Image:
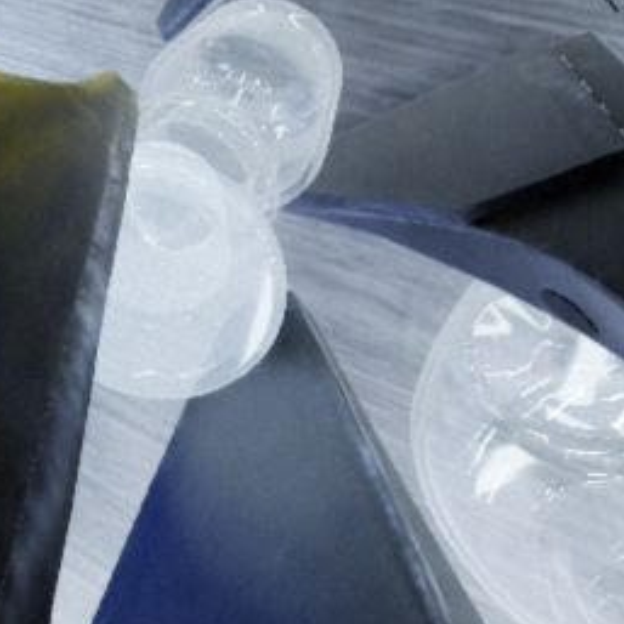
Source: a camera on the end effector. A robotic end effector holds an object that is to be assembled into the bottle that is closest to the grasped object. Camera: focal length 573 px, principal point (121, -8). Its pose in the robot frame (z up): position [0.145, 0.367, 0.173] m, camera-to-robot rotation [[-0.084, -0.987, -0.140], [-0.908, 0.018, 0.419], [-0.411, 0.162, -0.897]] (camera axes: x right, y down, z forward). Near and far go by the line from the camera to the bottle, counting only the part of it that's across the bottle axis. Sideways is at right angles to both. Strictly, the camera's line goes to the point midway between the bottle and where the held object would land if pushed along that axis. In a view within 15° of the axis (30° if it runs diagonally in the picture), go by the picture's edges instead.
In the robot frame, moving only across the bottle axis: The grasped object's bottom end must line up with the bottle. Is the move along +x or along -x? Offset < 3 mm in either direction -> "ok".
ok
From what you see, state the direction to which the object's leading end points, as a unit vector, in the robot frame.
[0.04, 0.23, -0.97]
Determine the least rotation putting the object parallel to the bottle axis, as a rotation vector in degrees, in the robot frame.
[-13, 3, 0]
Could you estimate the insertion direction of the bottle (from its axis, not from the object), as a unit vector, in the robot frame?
[0.00, 0.00, -1.00]
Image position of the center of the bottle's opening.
(185, 184)
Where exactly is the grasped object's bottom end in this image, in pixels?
(162, 197)
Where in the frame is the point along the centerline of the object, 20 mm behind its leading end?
(145, 273)
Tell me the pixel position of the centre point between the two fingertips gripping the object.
(138, 247)
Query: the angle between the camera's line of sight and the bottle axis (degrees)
33°
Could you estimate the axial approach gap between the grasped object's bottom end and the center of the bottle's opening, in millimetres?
6.4 mm
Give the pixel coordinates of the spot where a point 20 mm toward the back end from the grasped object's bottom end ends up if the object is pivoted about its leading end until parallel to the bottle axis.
(114, 263)
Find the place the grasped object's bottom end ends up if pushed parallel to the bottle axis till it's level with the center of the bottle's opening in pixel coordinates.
(174, 180)
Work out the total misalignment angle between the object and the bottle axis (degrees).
13°
